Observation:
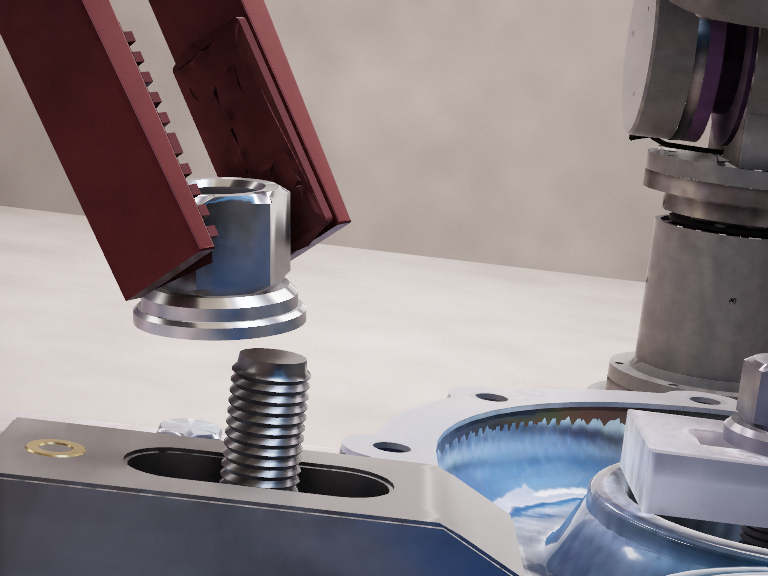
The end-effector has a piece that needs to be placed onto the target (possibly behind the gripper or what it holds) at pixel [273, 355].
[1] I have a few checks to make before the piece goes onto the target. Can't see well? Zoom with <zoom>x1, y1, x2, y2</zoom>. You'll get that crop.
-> <zoom>50, 150, 350, 450</zoom>
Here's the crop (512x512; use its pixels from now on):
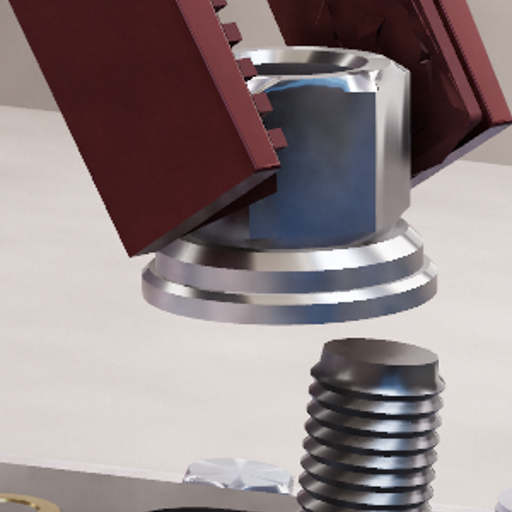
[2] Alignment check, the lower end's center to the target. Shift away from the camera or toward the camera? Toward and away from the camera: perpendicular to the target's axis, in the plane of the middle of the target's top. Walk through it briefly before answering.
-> Lower end at (290,289), target at (381,351)
Gap along the axis ≈ 4.7 mm
Pushed straight on, it lands at (285,332)
Its miss has a component of 8.8 px away from the camera
Scale that way ≈ 1.95 px/mm
Offset = 8.8 / 1.95 = 4.5 mm
Answer: toward
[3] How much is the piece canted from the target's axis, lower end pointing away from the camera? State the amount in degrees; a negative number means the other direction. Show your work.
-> If it were straight, the piece would be seen about 79° from end-on
It's seen about 77° from end-on
Its tail end leans 79 - 77 = 2° toward the camera, so its lower end points away from the camera
Answer: 2
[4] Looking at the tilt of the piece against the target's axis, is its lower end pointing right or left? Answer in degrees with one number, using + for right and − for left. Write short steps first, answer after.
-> Lower end at (290,289)
20 mm back along its center line: (288,108)
If it were straight, that would be at (309,108)
The difference has a component of 21.5 px left
At about 9.34 px/mm, that's 21.5 / 9.34 = 2.3 mm
Its tail end leans asin(2.3 / 20) = 7° that way, so its lower end points right
Answer: 7
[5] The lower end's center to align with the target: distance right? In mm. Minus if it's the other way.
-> 10.5
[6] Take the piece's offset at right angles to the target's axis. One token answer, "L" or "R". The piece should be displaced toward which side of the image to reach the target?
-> R
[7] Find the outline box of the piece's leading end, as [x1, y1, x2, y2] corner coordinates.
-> [141, 257, 436, 325]
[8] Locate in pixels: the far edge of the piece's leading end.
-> (295,257)
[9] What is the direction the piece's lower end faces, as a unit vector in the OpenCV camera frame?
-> [-0.01, 0.98, 0.21]
